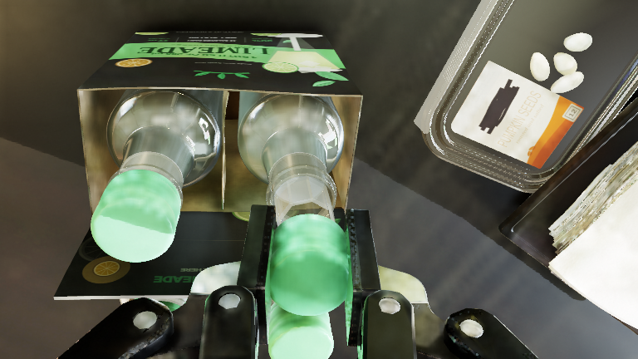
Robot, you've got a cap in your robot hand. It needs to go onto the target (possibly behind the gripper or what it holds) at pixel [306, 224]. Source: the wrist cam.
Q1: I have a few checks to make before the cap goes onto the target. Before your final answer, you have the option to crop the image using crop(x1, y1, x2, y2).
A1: crop(230, 170, 370, 310)
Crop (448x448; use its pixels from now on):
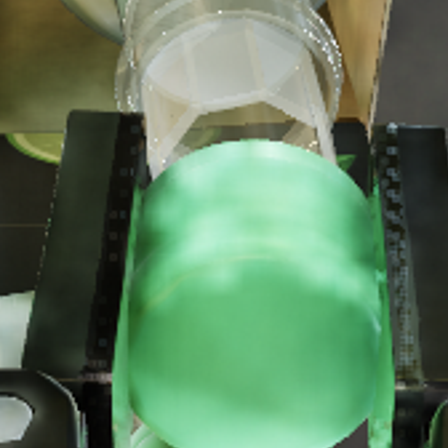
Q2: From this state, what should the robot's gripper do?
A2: Swing the cap's rear end 6° right, pivoting on its leading end. Move the cap 2.7 mm to the near side. Then guide it straight on.
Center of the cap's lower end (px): [252, 245]
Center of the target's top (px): [245, 172]
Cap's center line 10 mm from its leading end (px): [253, 308]
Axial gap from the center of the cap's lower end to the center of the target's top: 8.8 mm
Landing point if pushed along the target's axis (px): [243, 194]
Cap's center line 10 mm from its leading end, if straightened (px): [264, 309]
